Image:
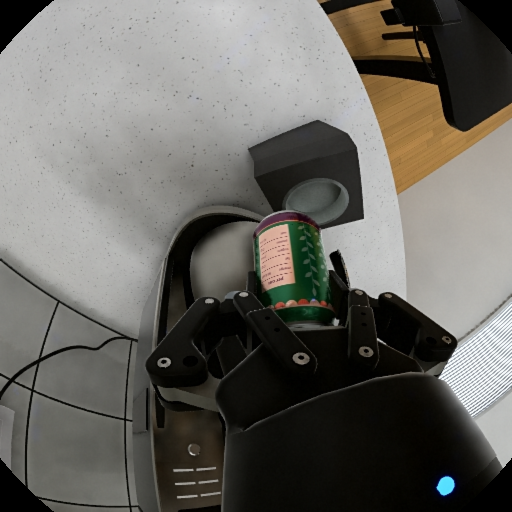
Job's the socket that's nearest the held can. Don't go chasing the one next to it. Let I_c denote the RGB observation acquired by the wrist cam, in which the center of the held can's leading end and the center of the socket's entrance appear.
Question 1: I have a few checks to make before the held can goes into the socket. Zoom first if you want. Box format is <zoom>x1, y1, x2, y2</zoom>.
<zoom>160, 130, 430, 400</zoom>
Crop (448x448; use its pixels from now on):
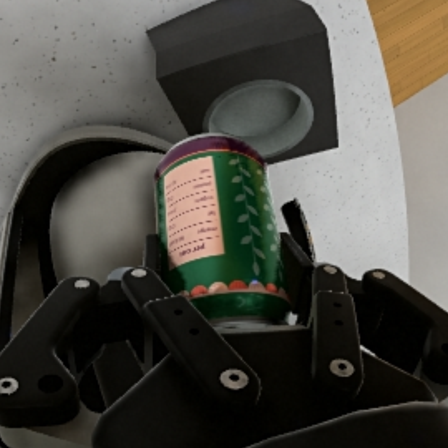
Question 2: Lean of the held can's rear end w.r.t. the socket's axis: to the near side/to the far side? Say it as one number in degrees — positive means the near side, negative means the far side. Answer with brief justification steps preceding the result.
If it were straight, the held can would be seen about 52° from end-on
It's seen about 47° from end-on
Its rear end leans 52 - 47 = 5° to the near side, so its leading end points to the far side
Final answer: 5
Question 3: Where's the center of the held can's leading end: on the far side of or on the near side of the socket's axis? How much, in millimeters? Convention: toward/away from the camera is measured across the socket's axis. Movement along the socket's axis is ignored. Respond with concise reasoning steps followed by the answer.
Leading end at (209, 169), socket at (259, 123)
Gap along the axis ≈ 36.6 mm
Pushed straight in, it lands at (203, 120)
Its miss has a component of 13.6 px to the near side
Scale that way ≈ 1.18 px/mm
Offset = 13.6 / 1.18 = 11.5 mm
Final answer: 11.5 mm to the near side
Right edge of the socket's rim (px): (308, 115)
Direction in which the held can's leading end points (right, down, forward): [0.00, -0.80, 0.61]
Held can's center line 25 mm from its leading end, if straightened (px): (214, 210)
